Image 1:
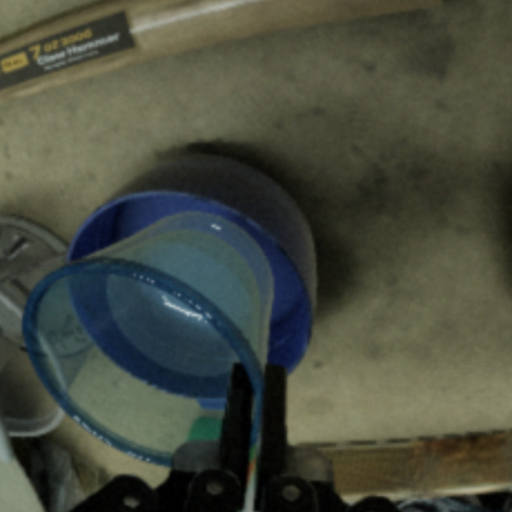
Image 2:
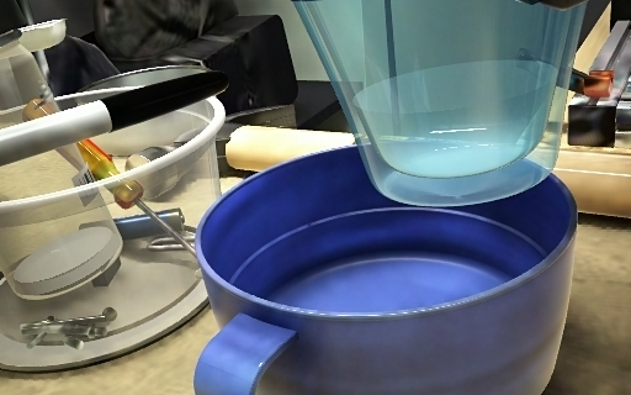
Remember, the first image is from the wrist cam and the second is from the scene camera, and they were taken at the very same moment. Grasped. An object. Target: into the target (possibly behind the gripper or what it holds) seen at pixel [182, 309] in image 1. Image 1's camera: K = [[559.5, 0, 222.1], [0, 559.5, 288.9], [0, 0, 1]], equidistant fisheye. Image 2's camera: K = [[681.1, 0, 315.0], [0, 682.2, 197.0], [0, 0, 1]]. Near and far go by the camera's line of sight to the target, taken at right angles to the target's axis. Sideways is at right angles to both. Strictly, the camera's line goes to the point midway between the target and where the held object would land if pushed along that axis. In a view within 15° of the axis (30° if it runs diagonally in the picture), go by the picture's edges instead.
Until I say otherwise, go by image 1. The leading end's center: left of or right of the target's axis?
Right
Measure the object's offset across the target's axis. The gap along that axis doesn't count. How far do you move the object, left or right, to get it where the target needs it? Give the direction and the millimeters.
2.3 mm left
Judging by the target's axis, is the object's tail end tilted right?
No
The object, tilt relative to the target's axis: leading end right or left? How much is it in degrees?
5.3° right
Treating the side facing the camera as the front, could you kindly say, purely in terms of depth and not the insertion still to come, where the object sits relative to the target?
In front of it
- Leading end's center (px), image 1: (207, 271)
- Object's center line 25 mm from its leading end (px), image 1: (181, 310)
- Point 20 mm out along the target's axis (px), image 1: (166, 341)
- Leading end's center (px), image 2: (461, 174)
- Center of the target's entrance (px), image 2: (378, 207)
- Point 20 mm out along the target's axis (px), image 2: (372, 141)
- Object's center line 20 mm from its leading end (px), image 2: (454, 108)
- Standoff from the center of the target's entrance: 3.8 mm
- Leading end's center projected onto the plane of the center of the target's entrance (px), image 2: (462, 186)
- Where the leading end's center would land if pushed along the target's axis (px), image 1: (209, 266)
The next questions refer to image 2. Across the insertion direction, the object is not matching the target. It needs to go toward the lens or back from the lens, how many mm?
Toward the lens, 9.9 mm.
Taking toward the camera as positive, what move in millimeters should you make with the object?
9.9 mm
